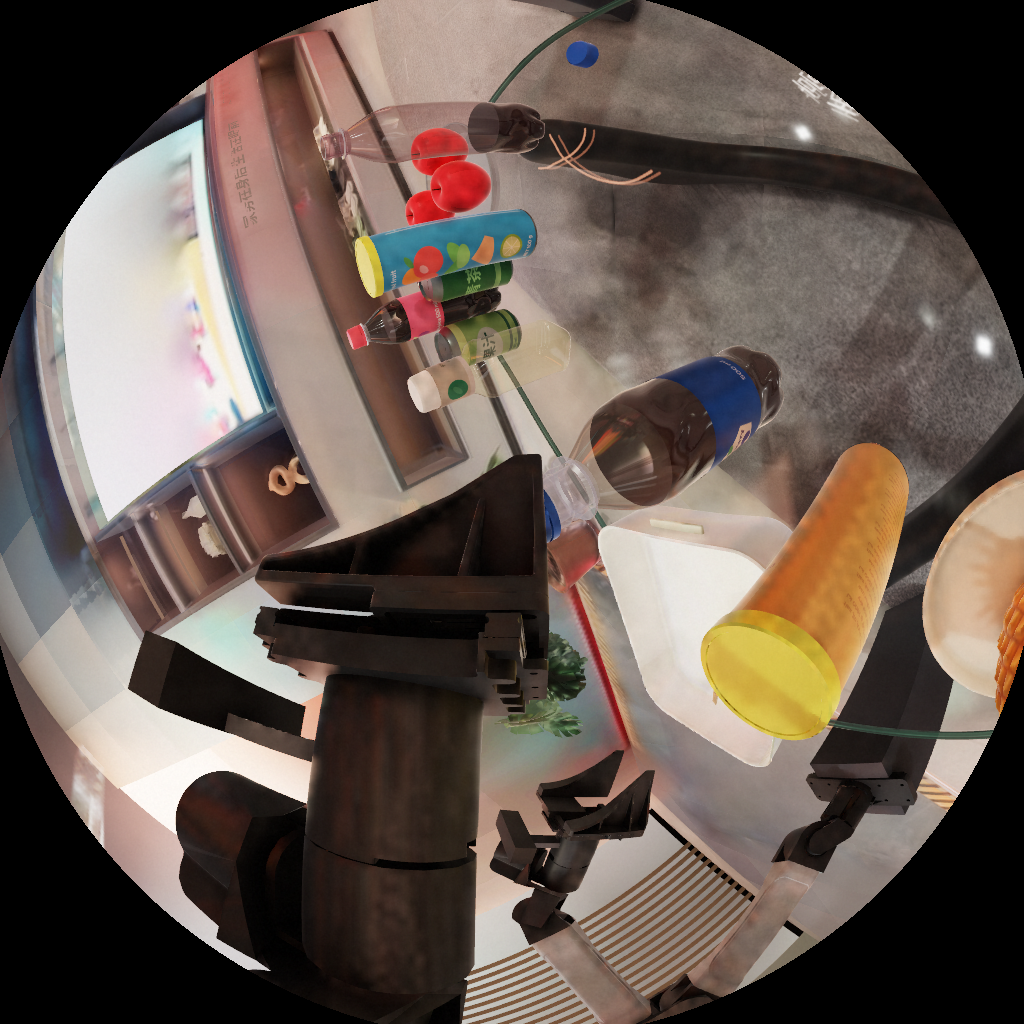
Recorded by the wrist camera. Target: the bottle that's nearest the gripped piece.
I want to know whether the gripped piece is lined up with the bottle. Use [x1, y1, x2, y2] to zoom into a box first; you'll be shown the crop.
[500, 460, 600, 560]
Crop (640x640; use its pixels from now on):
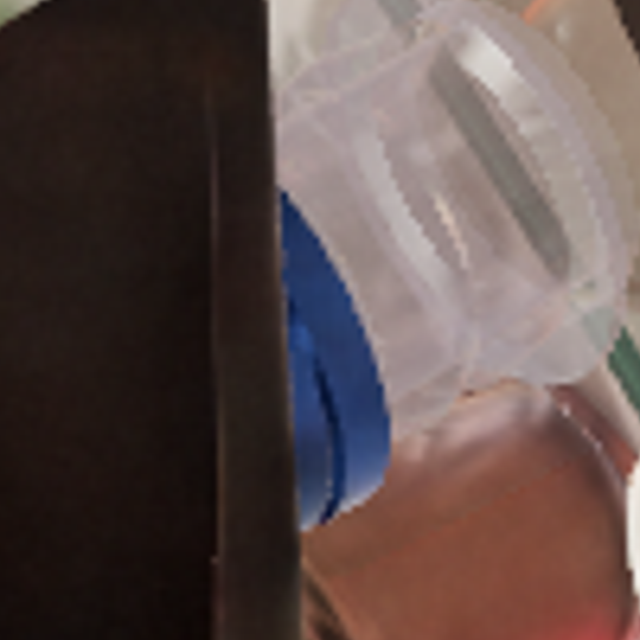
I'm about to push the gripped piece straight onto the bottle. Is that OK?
Yes. It's lined up and straight, so push it straight on.
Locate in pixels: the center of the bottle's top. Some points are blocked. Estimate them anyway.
[277, 295]
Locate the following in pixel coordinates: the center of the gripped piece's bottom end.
[254, 307]
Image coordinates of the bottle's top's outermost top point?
[186, 139]
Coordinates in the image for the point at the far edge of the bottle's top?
[219, 328]
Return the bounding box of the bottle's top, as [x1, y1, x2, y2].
[171, 133, 390, 452]
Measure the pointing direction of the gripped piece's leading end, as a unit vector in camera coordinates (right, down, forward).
[0.83, -0.46, 0.31]
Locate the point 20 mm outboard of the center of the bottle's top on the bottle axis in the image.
[41, 431]
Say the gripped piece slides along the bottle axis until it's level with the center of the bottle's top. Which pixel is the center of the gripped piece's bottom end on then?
[277, 294]
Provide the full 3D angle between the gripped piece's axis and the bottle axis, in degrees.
1
